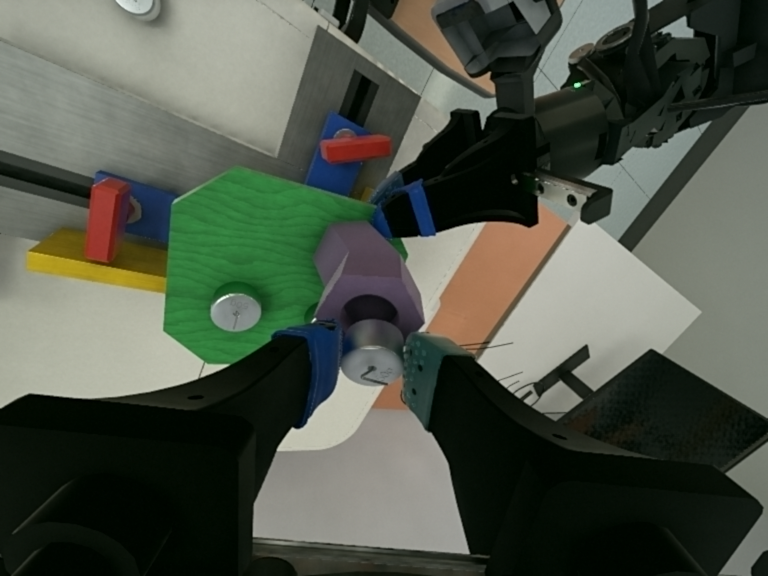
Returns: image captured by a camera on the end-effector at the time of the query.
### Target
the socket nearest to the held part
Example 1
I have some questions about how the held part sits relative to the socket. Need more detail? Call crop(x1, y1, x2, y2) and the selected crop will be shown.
crop(280, 270, 440, 430)
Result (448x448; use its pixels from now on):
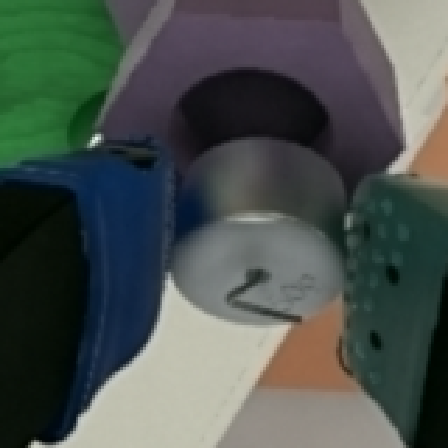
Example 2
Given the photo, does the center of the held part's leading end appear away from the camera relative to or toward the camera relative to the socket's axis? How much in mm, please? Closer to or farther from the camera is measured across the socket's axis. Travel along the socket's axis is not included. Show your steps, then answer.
Leading end at (263, 194), socket at (250, 140)
Gap along the axis ≈ 4.6 mm
Pushed straight in, it lands at (265, 176)
Its miss has a component of 33.6 px away from the camera
Scale that way ≈ 5.35 px/mm
Offset = 33.6 / 5.35 = 6.3 mm
=> 6.3 mm away
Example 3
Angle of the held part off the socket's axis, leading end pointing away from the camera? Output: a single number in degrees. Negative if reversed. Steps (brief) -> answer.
Leading end at (263, 194)
20 mm back along its center line: (255, 309)
If it were straight, that would be at (255, 291)
The difference has a component of 19.5 px away from the camera
At about 5.66 px/mm, that's 19.5 / 5.66 = 3.4 mm
Its rear end leans asin(3.4 / 20) = 10° that way, so its leading end points toward the camera
=> -10
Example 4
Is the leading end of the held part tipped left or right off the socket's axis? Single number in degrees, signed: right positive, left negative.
-1
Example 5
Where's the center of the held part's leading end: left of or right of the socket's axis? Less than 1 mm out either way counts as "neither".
right
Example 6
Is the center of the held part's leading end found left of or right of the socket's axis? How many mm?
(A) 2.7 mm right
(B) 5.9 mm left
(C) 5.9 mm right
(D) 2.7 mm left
A
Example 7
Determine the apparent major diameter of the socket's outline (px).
168
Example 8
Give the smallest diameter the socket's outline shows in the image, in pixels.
139
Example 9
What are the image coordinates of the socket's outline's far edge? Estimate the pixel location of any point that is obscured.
(244, 207)
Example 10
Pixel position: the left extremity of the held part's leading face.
(181, 187)
